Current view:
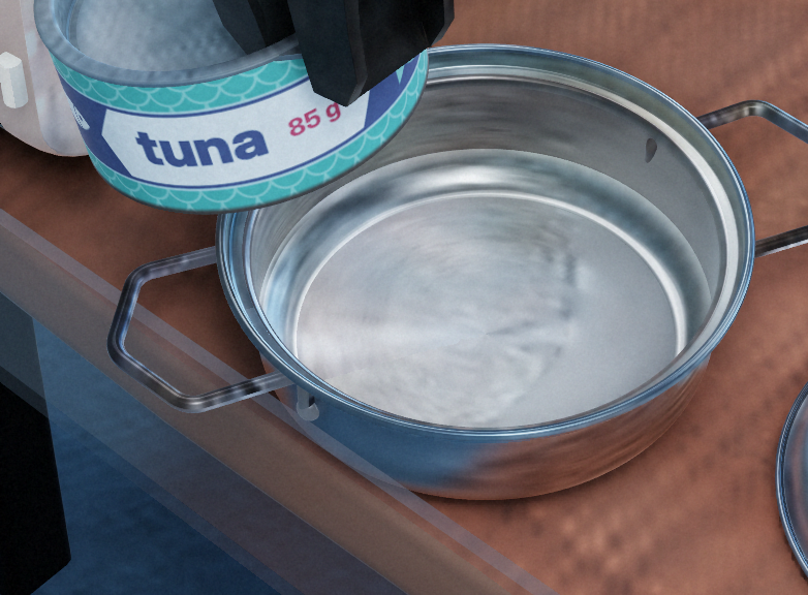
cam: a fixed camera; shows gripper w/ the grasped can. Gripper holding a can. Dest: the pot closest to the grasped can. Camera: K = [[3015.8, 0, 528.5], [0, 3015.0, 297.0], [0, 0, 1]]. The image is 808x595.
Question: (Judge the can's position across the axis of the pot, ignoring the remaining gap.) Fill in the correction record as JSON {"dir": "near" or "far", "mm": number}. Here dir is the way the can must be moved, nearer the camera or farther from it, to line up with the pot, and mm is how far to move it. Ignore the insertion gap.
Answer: {"dir": "near", "mm": 11.1}
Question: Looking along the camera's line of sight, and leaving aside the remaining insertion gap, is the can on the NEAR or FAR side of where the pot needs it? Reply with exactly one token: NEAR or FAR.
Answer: FAR
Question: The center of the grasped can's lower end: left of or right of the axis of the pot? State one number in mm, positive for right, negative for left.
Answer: -41.3
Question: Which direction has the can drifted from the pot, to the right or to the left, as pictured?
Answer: It has drifted to the left.
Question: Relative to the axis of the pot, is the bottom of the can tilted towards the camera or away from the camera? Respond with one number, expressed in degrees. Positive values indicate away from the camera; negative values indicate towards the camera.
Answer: -6
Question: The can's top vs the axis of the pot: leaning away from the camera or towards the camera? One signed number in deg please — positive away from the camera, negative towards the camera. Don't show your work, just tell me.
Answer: 6
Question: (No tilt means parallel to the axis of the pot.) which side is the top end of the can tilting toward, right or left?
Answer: left
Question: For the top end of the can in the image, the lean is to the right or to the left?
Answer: left
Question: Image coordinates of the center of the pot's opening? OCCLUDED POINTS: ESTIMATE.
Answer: [485, 227]
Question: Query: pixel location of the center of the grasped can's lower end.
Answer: [258, 99]
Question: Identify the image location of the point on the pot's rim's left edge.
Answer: [223, 236]
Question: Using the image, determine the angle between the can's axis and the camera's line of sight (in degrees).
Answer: 53
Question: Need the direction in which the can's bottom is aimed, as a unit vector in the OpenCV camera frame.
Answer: [0.21, 0.72, 0.67]
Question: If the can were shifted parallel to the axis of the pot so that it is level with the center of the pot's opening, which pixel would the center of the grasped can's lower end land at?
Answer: [265, 192]
